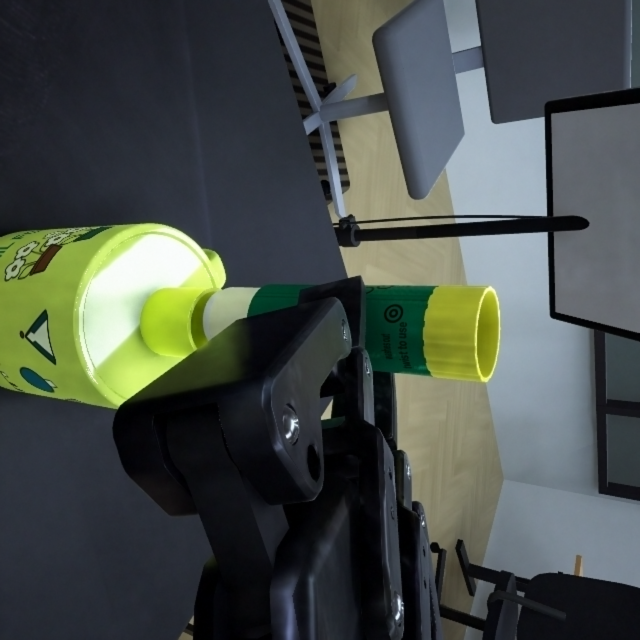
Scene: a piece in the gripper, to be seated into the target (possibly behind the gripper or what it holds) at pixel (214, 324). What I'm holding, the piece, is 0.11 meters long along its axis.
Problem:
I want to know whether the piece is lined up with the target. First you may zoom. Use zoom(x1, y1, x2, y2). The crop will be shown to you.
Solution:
zoom(150, 130, 440, 420)
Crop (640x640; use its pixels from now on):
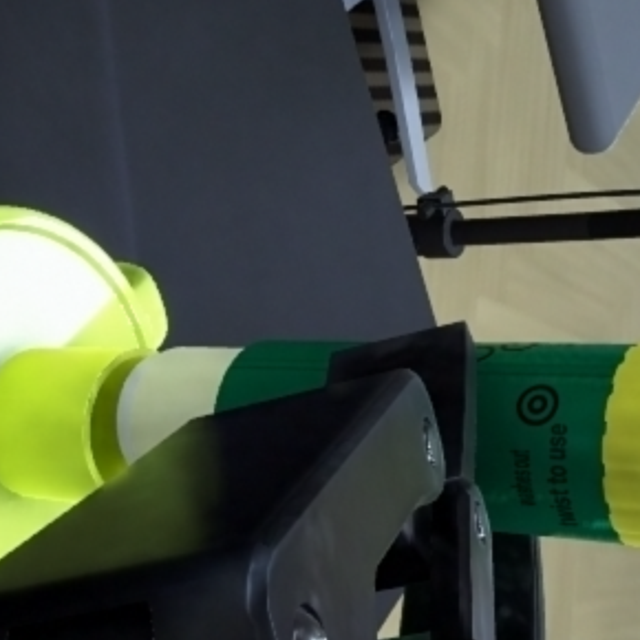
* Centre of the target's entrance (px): (142, 428)
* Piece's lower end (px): (160, 418)
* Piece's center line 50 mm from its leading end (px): (385, 430)
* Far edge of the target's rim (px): (191, 431)
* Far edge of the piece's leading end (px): (202, 420)
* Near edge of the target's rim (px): (88, 426)
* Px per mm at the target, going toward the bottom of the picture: 5.3
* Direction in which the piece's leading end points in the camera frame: [-0.85, -0.04, 0.52]
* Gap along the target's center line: 3 mm
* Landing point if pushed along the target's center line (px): (149, 417)

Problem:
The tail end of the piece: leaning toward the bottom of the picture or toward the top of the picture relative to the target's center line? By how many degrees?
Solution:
0°

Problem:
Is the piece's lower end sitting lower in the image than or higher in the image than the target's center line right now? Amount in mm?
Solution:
Higher, 2 mm

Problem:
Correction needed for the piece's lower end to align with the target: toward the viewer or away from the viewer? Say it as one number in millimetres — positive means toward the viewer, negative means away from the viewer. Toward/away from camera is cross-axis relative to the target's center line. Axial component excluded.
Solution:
2
